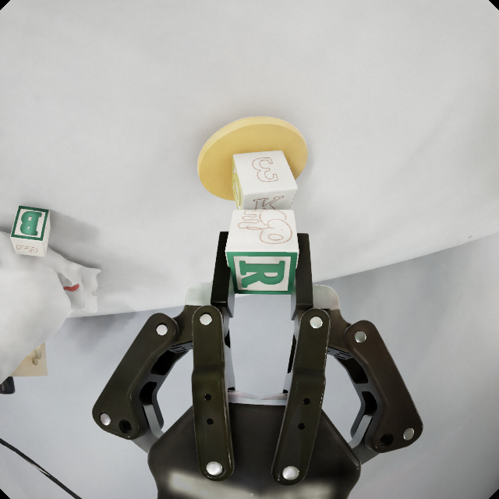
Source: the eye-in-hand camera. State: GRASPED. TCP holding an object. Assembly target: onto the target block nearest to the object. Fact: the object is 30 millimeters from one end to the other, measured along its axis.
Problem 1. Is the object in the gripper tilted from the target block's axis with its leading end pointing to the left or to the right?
right
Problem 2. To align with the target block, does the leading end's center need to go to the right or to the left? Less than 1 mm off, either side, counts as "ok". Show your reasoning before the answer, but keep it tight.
Leading end at [263, 231], target block at [267, 207]
Gap along the axis ≈ 14.8 mm
Pushed straight on, it lands at [257, 209]
Its miss has a component of 10.4 px to the left
Scale that way ≈ 1.77 px/mm
Offset = 10.4 / 1.77 = 5.9 mm
Final answer: right
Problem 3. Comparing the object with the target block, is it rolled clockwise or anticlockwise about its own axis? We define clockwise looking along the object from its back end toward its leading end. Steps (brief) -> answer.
Across its leading end, its midline runs from [235, 232] to [292, 232]
Matched to the target block, that would run from [235, 229] to [291, 234]
So it's rolled about 6° anticlockwise
Final answer: anticlockwise
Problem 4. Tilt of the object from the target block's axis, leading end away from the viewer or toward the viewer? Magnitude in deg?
27° away
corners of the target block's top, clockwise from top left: [242, 194], [299, 187], [287, 217], [240, 224]
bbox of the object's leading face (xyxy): [233, 208, 293, 252]
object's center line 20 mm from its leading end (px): [262, 258]
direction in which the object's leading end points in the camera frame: [0.07, -0.69, 0.72]
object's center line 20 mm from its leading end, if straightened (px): [273, 266]
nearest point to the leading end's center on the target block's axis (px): [274, 229]
